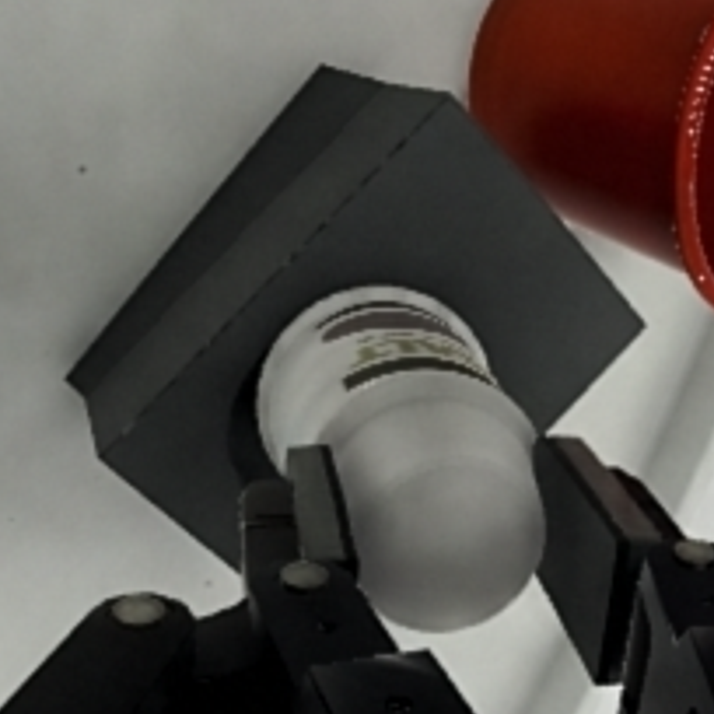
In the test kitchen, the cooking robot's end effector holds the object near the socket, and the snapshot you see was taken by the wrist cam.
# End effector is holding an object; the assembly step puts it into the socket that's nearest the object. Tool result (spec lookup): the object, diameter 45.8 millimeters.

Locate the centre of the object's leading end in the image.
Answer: [374, 401]
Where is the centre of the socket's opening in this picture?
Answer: [344, 430]
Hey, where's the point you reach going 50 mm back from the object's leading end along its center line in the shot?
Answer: [425, 500]
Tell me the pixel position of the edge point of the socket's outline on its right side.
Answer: [455, 423]
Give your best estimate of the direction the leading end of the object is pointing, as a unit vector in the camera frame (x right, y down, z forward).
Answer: [-0.02, -0.31, 0.95]
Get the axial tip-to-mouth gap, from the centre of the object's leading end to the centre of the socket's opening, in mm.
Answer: 5.7 mm
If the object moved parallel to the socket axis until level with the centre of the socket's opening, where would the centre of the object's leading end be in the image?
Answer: [366, 392]
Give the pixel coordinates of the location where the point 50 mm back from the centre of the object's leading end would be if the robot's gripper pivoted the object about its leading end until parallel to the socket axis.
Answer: [471, 501]
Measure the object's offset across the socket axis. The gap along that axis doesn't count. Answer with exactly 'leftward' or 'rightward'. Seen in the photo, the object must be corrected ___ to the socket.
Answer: leftward
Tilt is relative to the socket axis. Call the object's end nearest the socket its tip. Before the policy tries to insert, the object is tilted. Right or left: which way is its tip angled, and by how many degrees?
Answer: Right, 8.5 degrees
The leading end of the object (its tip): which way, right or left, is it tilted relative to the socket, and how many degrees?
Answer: Right, 8.5°
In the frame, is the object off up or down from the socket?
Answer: up
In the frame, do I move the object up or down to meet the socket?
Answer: down
